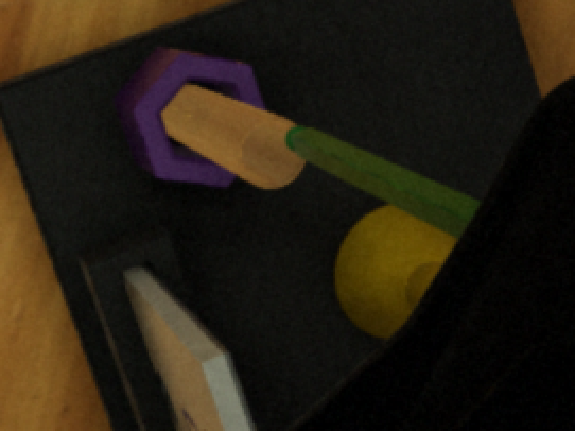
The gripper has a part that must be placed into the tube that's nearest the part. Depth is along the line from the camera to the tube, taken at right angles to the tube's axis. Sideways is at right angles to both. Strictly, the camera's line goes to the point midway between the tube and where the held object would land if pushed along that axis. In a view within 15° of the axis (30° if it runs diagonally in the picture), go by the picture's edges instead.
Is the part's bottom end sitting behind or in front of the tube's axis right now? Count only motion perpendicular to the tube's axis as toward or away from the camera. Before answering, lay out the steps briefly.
Leading end at (295, 137), tube at (271, 152)
Gap along the axis ≈ 3.6 mm
Pushed straight in, it lands at (289, 135)
Its miss has a component of 8.9 px away from the viewer
Scale that way ≈ 5.56 px/mm
Offset = 8.9 / 5.56 = 1.6 mm
Answer: Behind

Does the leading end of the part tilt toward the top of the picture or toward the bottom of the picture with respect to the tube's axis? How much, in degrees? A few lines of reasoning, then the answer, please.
Leading end at (295, 137)
50 mm back along its center line: (390, 182)
If it were straight, that would be at (394, 177)
The difference has a component of 6.7 px toward the bottom of the picture
At about 7.23 px/mm, that's 6.7 / 7.23 = 0.9 mm
Its tail end leans asin(0.9 / 50) = 1° that way, so its leading end points toward the top of the picture
Answer: Up, 1°

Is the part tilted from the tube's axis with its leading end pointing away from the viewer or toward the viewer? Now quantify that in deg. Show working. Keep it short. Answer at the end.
Leading end at (295, 137)
50 mm back along its center line: (390, 182)
If it were straight, that would be at (394, 177)
The difference has a component of 1.7 px toward the viewer
At about 6.68 px/mm, that's 1.7 / 6.68 = 0.3 mm
Its tail end leans asin(0.3 / 50) = 0° that way
Answer: 0°

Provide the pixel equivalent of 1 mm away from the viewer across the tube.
5.6

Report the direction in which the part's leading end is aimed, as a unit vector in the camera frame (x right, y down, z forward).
[-0.37, -0.04, 0.93]

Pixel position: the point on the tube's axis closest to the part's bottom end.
(277, 154)
